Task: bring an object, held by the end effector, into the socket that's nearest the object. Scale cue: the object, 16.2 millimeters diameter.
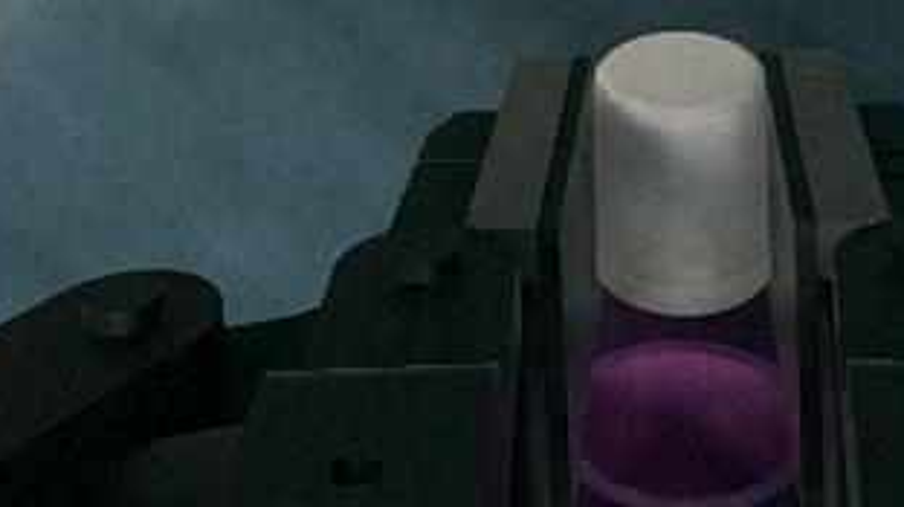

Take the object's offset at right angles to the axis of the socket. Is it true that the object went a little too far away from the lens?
Yes
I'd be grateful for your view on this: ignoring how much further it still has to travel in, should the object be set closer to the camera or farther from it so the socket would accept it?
closer
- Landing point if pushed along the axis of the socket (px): [684, 395]
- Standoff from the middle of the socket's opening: 13.9 mm
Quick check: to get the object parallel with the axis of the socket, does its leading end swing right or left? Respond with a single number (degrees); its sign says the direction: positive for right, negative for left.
0
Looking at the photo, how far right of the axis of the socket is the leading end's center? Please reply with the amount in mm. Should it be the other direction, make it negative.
0.0
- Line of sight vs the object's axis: 53 deg
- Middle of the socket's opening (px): [684, 420]
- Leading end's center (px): [683, 256]
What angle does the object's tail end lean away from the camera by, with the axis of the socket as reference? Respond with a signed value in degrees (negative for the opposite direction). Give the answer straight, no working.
-5
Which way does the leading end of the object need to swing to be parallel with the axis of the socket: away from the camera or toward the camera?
Toward
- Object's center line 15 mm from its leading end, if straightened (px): [682, 99]
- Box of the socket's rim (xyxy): [570, 351, 799, 499]
